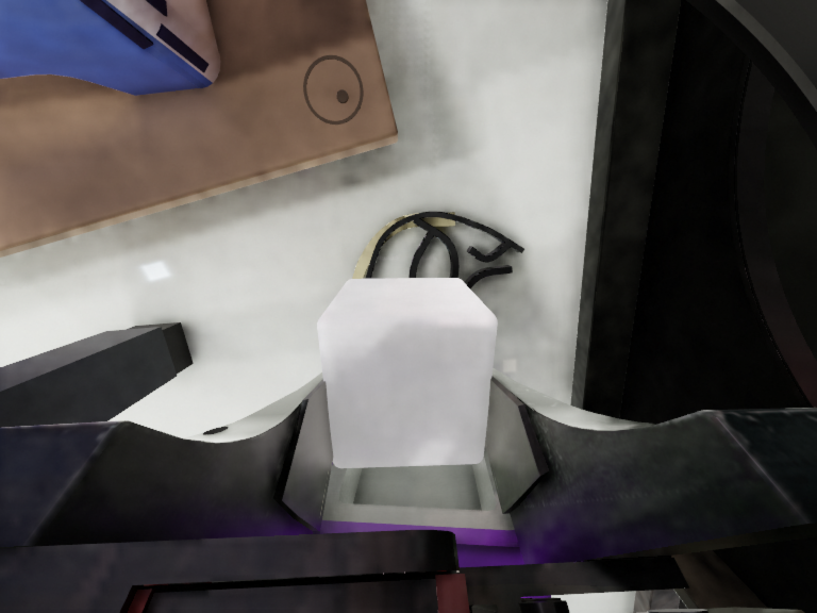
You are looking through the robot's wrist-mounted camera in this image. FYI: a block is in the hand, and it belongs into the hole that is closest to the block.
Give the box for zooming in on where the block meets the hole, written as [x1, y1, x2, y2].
[200, 180, 610, 590]
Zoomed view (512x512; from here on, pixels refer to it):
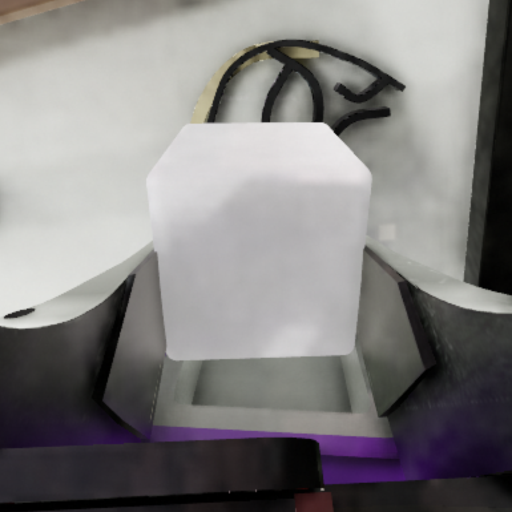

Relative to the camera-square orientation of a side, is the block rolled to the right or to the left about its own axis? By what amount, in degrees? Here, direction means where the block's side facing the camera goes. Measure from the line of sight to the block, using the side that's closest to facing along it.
1° right

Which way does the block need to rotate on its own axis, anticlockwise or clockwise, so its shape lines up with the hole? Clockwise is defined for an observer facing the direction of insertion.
Clockwise

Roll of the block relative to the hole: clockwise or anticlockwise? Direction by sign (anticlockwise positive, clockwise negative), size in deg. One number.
5

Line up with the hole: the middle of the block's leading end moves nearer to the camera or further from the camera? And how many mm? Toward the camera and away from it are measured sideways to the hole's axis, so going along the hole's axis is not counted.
6 mm nearer

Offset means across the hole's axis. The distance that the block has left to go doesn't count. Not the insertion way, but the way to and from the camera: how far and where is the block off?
6 mm too far from the camera

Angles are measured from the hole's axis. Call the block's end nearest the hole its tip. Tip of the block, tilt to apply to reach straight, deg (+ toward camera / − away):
3°

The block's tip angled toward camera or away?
away

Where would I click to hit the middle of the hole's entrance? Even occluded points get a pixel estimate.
[272, 334]

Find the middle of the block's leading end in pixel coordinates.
[258, 298]

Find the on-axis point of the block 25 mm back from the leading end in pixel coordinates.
[258, 250]

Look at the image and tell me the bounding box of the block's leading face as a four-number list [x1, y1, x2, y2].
[168, 254, 352, 364]

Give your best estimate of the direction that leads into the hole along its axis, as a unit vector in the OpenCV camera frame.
[0.00, 0.96, 0.26]

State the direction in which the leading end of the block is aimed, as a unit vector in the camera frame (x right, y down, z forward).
[0.00, 0.95, 0.32]

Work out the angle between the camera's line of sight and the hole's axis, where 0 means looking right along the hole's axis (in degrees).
48

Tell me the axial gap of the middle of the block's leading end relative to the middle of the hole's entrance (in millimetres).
15

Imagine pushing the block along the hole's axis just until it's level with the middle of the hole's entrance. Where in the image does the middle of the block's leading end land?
[258, 325]
